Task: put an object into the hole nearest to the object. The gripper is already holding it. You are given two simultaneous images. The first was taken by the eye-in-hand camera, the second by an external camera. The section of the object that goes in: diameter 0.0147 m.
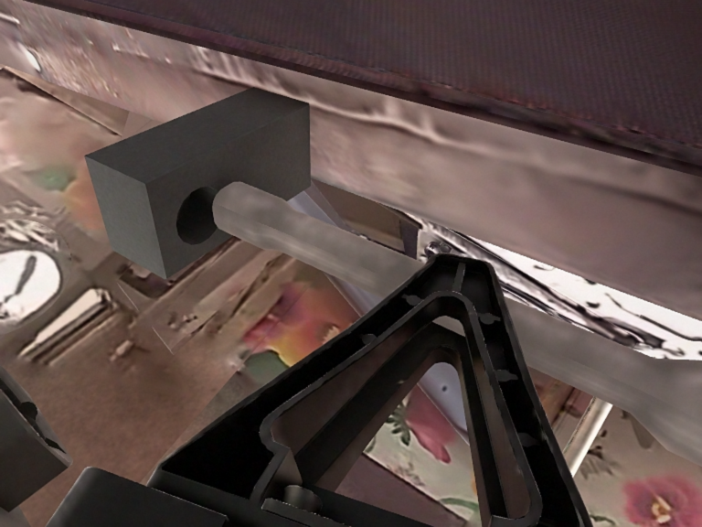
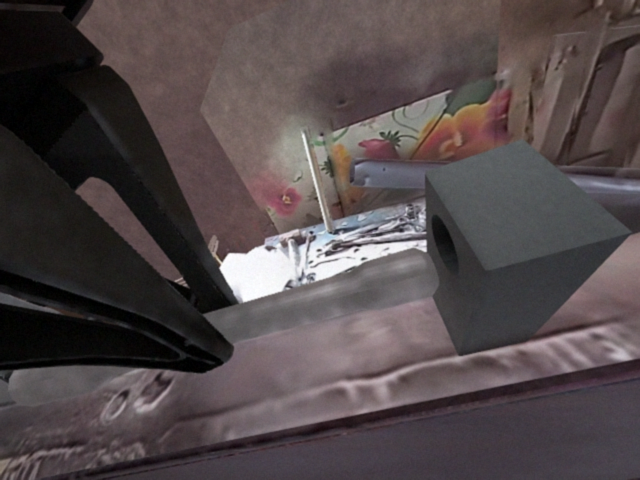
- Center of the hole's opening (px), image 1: (200, 216)
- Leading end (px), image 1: (225, 203)
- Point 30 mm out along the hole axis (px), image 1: (280, 253)
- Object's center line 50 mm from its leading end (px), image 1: (371, 267)
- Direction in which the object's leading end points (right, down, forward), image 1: [-0.82, -0.36, 0.43]
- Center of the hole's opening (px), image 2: (443, 244)
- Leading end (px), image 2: (432, 269)
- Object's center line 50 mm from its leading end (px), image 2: (274, 312)
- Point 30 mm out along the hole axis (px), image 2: (340, 274)
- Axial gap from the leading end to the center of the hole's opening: 4 mm
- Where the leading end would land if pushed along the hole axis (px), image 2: (447, 264)
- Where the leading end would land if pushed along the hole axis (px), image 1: (214, 198)
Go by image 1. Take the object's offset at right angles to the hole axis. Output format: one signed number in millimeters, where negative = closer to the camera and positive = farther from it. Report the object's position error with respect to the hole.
2
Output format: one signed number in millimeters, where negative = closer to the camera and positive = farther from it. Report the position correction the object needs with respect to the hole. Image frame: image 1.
-2
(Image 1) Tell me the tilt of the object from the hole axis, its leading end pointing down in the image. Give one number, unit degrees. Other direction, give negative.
0
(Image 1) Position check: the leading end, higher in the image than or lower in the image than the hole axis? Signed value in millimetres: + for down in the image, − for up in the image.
-6
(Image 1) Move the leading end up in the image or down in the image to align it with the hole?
Down
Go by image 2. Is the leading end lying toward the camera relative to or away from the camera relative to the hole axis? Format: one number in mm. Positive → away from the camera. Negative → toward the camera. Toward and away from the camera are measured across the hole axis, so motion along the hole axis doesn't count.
4
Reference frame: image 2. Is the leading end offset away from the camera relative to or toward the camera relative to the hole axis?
Away
